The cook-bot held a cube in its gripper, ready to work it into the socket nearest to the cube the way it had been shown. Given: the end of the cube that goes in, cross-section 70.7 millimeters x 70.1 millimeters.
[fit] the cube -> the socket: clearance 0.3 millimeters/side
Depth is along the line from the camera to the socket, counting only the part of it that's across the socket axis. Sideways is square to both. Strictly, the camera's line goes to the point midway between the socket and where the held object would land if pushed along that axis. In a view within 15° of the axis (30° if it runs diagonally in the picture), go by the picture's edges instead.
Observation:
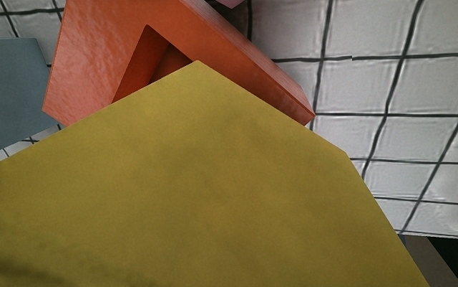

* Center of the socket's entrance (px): (175, 127)
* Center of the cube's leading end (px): (232, 166)
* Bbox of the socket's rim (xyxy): [98, 23, 268, 197]
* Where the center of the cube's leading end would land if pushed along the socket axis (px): (237, 148)
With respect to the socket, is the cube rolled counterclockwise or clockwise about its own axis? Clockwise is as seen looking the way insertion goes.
Counterclockwise
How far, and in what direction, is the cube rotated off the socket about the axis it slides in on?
7 degrees counterclockwise
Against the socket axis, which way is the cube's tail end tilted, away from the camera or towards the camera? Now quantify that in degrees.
0 degrees
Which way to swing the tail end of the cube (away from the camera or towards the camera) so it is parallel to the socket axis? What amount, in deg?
0 degrees
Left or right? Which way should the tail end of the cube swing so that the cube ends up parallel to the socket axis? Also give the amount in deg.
2 degrees left
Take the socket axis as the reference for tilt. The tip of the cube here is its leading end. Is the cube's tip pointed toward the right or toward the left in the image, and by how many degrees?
Toward the left, 2°
